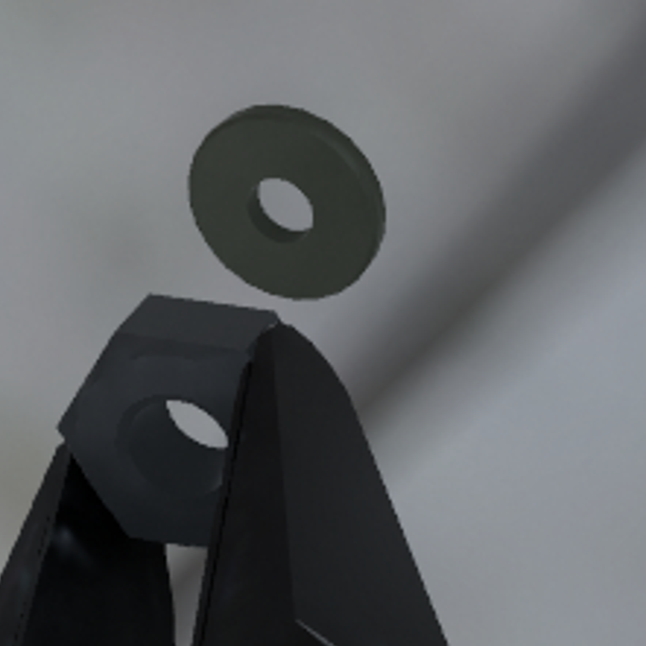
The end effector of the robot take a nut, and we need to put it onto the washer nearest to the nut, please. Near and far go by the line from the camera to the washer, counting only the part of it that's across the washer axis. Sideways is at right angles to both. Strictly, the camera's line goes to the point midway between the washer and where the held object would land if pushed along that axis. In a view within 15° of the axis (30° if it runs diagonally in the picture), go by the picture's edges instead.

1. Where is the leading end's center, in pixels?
(216, 398)
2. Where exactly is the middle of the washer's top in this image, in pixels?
(279, 211)
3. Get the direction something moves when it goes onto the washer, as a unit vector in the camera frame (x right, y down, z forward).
[0.38, -0.55, 0.75]
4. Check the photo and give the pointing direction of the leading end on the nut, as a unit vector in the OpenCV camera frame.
[0.28, -0.46, 0.85]
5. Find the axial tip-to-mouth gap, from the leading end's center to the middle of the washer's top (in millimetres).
22.0 mm
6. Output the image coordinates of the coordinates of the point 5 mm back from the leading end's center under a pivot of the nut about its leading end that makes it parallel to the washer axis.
(184, 438)
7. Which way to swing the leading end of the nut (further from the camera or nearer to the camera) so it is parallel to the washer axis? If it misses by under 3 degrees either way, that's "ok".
nearer
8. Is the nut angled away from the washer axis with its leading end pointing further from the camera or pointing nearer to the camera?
further
